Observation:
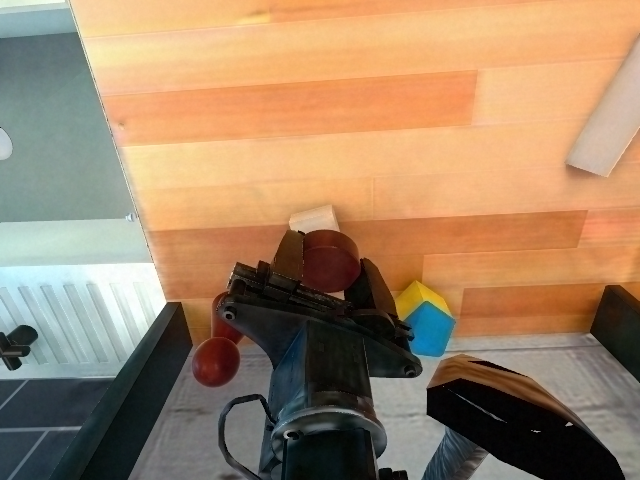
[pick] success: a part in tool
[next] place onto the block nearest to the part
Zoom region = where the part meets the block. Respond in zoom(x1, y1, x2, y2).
zoom(270, 190, 390, 310)
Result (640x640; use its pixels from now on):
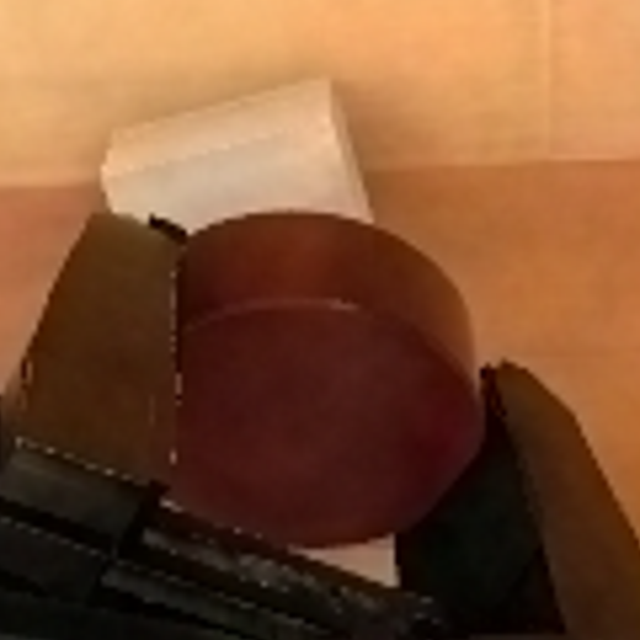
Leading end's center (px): (300, 337)
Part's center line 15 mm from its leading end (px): (292, 432)
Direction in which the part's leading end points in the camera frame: [0.07, -0.67, 0.74]
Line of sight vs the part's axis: 44 degrees
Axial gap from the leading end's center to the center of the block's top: 18.4 mm
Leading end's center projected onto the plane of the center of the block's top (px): (301, 267)
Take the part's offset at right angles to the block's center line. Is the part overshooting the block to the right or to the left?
right
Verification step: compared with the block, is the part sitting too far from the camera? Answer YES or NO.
YES
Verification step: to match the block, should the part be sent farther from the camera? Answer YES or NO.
NO
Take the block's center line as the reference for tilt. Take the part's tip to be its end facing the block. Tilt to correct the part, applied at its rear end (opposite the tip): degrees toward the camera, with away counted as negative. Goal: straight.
16°
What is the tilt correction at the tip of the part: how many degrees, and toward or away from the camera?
16° away from the camera
